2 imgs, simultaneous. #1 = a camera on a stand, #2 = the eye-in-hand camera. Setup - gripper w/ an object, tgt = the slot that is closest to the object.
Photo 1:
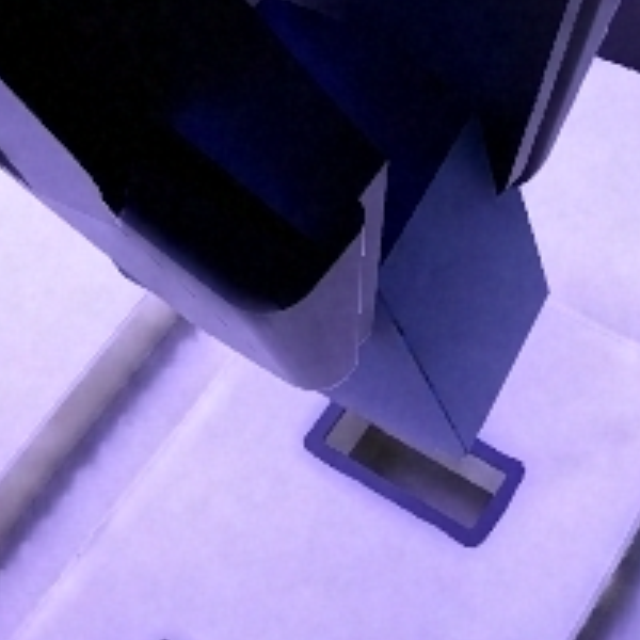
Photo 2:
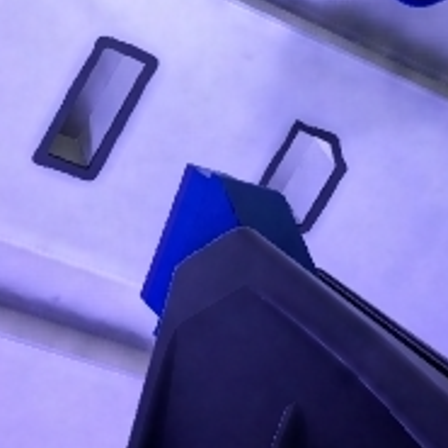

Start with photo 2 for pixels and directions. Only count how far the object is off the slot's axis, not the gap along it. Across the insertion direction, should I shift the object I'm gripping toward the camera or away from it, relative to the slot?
I should shift it toward the camera.
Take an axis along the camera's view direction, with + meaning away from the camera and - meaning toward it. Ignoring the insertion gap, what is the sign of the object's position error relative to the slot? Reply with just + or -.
+
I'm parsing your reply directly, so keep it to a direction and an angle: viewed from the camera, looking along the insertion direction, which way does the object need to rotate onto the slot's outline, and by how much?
clockwise 5°
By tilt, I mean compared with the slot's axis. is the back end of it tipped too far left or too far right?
right
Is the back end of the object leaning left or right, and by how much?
Right, 12°
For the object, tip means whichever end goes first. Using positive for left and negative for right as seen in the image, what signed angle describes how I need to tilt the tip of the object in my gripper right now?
-12°
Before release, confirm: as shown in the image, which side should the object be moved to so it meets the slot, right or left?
Left
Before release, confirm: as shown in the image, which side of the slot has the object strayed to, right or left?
Right
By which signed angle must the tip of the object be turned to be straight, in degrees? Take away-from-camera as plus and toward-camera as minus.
-6°
